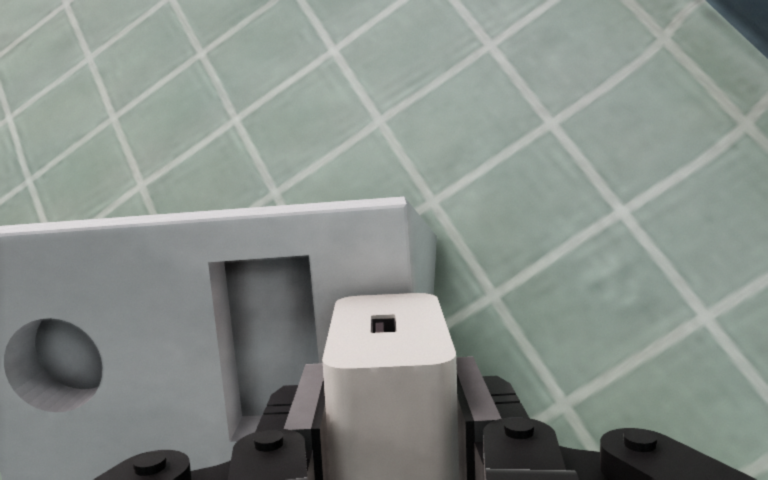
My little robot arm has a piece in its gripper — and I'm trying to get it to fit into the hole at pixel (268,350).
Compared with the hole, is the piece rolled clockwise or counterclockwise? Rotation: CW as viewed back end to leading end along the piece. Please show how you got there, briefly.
Across its leading end, its midline runs from (348, 385) to (431, 382)
Matched to the hole, that would run from (348, 387) to (431, 381)
So it's rolled about 2° clockwise
So: Clockwise
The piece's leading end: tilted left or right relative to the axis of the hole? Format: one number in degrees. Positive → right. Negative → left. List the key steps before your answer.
Leading end at (390, 384)
30 mm back along its center line: (392, 438)
If it were straight, that would be at (391, 436)
The difference has a component of 1.7 px right
At about 4.54 px/mm, that's 1.7 / 4.54 = 0.4 mm
Its back end leans asin(0.4 / 30) = 1° that way, so its leading end points left
So: -1
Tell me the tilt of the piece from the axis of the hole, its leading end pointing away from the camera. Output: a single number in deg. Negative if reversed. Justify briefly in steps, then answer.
If it were straight, the piece would be seen about 22° from end-on
It's seen about 23° from end-on
Its back end leans 23 - 22 = 1° away from the camera, so its leading end points towards the camera
So: -1
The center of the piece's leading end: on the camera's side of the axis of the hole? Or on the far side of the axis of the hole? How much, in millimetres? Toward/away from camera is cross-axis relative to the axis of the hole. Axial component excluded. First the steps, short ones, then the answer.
Leading end at (390, 384), hole at (268, 350)
Gap along the axis ≈ 0.9 mm
Pushed straight in, it lands at (390, 382)
Its miss has a component of 4.5 px away from the camera
Scale that way ≈ 3.6 px/mm
Offset = 4.5 / 3.6 = 1.2 mm
So: Far side, 1.2 mm
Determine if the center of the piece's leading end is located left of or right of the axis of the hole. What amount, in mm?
Right, 33.4 mm
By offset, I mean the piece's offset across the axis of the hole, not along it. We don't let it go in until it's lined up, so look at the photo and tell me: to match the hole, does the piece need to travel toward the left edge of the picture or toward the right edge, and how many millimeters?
Toward the left edge, 33.4 mm
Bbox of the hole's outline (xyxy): [207, 255, 325, 442]
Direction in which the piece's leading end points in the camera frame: [-0.01, -0.18, 0.98]
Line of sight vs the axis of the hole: 22°
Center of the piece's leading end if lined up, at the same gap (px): (267, 352)
